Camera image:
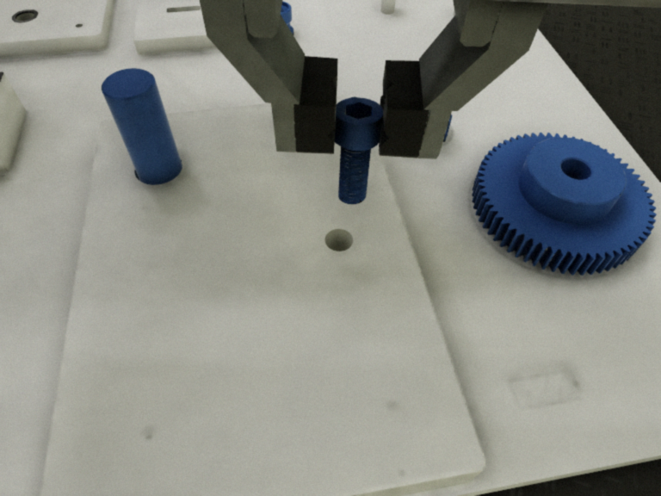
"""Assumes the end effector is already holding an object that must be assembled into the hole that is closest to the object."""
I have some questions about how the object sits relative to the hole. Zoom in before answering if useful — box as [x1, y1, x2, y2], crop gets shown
[210, 90, 410, 290]
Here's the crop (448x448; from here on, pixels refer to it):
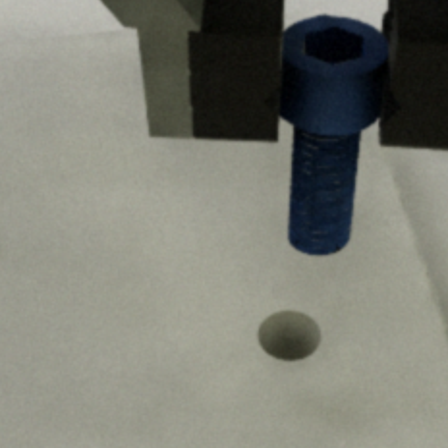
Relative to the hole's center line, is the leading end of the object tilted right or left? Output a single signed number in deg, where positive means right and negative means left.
-0.6
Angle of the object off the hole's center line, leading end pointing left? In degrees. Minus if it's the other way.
0.6
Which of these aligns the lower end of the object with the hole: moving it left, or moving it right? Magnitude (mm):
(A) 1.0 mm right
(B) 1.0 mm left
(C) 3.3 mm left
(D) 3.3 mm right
C
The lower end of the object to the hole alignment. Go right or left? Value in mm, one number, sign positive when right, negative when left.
-3.3
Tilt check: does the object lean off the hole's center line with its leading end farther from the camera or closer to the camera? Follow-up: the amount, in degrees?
6.2° closer
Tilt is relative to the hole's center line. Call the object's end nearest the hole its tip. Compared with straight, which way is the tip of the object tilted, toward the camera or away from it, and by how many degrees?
Toward the camera, 6.2°
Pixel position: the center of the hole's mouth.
(289, 334)
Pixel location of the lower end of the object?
(318, 235)
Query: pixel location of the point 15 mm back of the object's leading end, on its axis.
(326, 140)
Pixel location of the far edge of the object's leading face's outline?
(319, 215)
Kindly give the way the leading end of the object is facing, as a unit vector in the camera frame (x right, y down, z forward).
[-0.03, 0.68, 0.73]
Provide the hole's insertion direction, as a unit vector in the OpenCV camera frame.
[-0.01, 0.60, 0.80]
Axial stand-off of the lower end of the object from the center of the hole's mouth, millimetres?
21.0 mm
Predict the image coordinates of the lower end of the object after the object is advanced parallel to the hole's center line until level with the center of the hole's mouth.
(312, 334)
